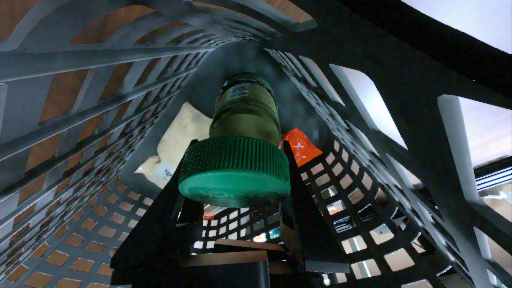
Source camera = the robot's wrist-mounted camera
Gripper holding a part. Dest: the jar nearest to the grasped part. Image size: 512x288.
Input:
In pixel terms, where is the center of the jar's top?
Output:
(244, 145)
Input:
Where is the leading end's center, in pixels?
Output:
(237, 165)
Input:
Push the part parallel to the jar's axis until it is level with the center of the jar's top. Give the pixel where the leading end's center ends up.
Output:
(241, 137)
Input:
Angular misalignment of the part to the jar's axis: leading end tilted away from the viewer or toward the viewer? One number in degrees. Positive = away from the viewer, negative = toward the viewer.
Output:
-17
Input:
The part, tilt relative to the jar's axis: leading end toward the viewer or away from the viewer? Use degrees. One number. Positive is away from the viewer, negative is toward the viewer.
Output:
-17
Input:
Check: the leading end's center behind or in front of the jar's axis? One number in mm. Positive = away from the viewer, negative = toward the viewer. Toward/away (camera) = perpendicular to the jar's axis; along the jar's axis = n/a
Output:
-7.3
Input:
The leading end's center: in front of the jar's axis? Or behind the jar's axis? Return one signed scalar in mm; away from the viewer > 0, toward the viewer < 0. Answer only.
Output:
-7.3
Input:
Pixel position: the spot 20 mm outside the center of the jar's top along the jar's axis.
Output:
(243, 161)
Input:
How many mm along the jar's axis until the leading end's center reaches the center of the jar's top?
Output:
32.1 mm
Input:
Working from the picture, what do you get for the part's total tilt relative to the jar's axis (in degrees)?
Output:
17
